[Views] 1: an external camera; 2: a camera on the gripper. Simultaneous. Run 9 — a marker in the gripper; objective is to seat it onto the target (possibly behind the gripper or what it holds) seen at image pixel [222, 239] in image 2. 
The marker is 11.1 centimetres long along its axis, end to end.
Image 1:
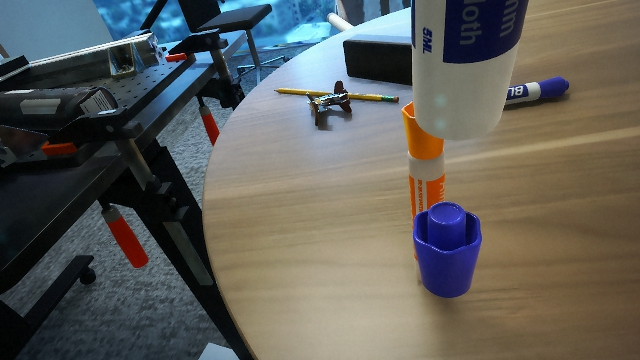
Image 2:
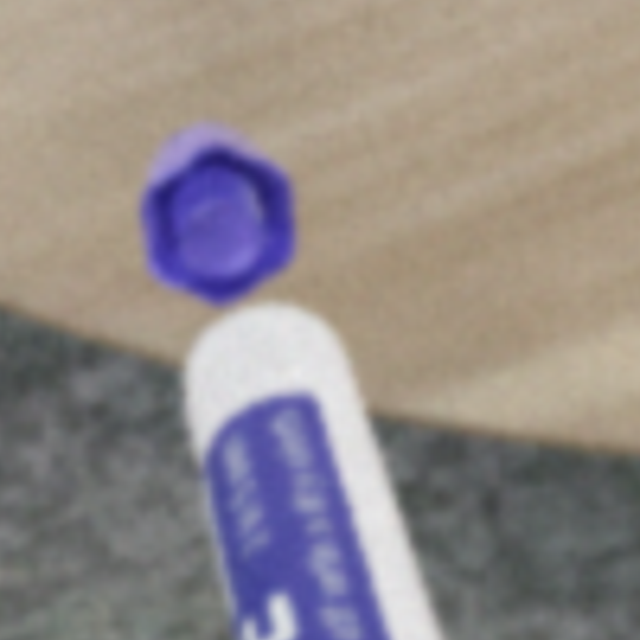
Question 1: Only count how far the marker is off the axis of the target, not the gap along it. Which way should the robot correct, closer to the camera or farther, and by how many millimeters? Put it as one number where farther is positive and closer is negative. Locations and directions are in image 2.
-6.0 mm
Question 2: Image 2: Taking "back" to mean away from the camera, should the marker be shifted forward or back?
forward
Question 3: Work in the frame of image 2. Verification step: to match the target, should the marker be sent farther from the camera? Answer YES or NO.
NO
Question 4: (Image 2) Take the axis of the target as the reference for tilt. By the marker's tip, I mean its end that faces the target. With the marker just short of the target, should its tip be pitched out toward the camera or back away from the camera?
Back away from the camera
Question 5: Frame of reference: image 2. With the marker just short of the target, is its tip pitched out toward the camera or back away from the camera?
Out toward the camera
